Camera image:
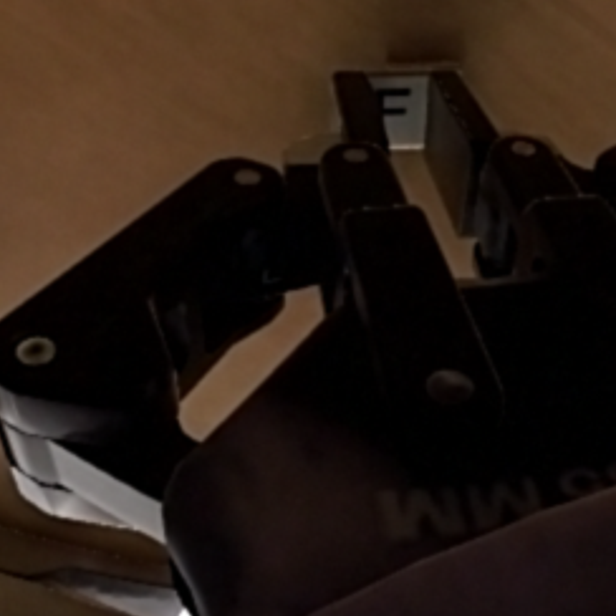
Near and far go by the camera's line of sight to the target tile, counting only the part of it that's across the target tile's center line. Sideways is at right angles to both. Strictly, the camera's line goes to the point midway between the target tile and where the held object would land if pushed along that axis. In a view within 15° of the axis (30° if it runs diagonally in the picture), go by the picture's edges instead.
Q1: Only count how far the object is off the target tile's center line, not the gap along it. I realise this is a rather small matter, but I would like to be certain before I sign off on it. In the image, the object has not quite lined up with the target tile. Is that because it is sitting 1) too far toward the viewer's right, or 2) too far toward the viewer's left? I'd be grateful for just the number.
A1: 2
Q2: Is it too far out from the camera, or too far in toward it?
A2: Too far in toward the camera, 7.1 mm.
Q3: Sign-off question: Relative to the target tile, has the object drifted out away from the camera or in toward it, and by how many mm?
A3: In toward the camera, 7.1 mm
